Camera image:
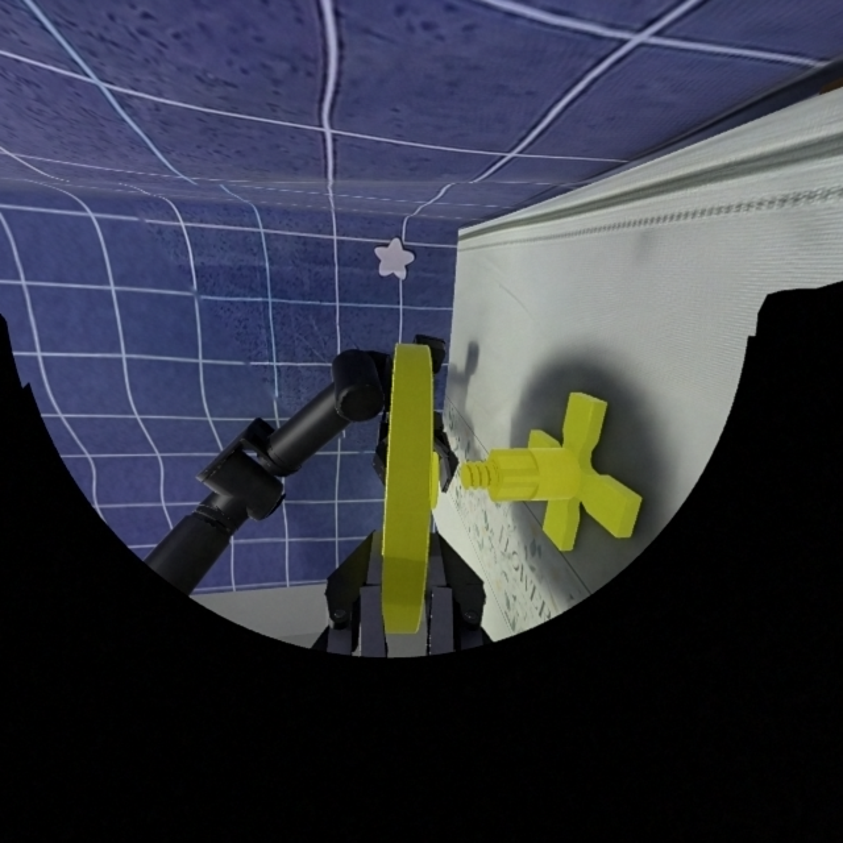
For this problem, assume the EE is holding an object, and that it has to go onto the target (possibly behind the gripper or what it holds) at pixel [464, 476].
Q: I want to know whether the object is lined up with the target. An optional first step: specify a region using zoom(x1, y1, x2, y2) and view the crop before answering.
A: zoom(370, 390, 520, 540)
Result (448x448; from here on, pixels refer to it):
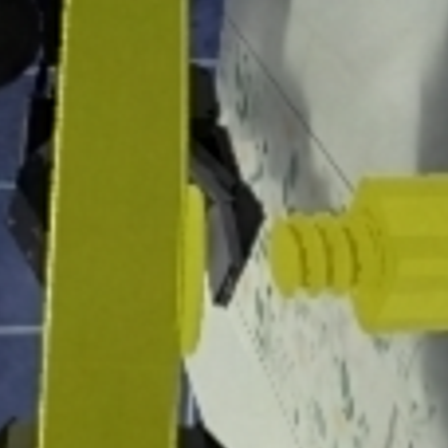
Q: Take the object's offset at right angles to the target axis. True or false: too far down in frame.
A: True
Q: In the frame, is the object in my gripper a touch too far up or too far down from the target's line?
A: down
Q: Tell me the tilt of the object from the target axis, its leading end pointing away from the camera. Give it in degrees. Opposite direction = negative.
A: -7
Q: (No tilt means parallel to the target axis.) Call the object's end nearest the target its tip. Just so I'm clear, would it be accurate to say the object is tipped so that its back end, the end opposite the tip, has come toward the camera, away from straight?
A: No
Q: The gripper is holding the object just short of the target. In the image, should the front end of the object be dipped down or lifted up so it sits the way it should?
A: up
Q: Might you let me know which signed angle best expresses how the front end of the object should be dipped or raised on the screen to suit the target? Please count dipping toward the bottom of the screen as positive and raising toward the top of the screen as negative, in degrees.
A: -4°
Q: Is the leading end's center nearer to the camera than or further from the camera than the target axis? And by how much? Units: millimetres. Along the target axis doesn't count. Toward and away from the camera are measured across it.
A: Can't tell exactly from this view: probably between 7 mm nearer and 7 mm further. I'd look again from closer, or from another side.
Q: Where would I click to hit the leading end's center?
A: [195, 270]
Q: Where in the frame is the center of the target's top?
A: [280, 257]
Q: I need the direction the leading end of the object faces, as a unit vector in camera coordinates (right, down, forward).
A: [1.00, 0.05, 0.07]
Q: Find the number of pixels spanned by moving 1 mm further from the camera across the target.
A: 1.2
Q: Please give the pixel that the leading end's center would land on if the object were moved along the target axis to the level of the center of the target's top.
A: [287, 267]
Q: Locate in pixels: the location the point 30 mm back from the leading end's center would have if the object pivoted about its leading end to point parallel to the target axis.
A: [75, 273]
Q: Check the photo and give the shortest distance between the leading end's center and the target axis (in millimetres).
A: 6 mm
